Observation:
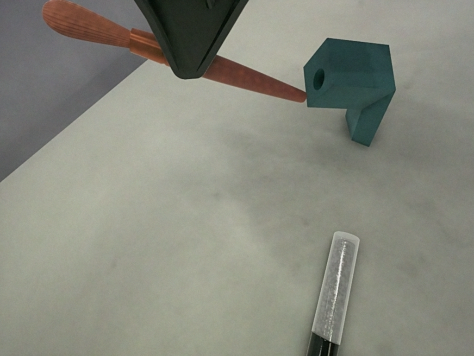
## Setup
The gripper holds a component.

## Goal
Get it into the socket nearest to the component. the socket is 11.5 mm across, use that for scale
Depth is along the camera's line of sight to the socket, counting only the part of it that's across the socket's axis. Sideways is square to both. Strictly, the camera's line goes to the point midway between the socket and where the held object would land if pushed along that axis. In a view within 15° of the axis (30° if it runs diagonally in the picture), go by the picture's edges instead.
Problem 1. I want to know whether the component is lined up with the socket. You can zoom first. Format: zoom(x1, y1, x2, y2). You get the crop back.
zoom(250, 50, 350, 150)
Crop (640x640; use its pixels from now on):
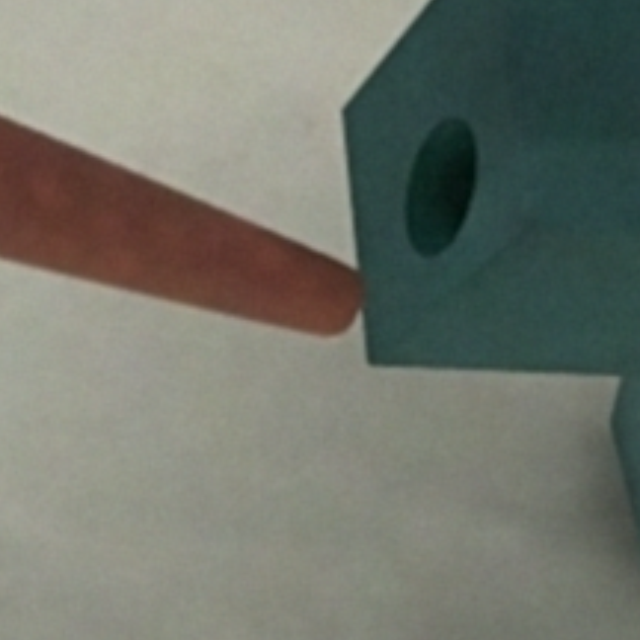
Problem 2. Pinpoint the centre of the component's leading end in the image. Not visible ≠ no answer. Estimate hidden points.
(352, 308)
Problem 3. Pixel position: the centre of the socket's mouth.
(439, 188)
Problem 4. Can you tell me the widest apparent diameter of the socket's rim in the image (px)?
143
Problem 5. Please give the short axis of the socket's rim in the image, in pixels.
68
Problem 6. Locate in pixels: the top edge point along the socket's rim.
(452, 116)
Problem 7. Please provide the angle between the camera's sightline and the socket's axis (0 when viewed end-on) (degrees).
59
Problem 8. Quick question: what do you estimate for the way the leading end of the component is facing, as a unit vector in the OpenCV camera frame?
[0.93, 0.16, 0.34]
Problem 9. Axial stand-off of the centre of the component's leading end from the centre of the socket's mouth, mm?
6.8 mm
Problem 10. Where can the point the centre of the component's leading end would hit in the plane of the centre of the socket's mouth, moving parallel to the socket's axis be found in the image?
(420, 311)
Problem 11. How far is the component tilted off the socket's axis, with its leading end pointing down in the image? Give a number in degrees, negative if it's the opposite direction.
13
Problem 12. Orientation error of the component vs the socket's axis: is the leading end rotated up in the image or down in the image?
down
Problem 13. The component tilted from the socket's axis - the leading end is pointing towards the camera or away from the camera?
away
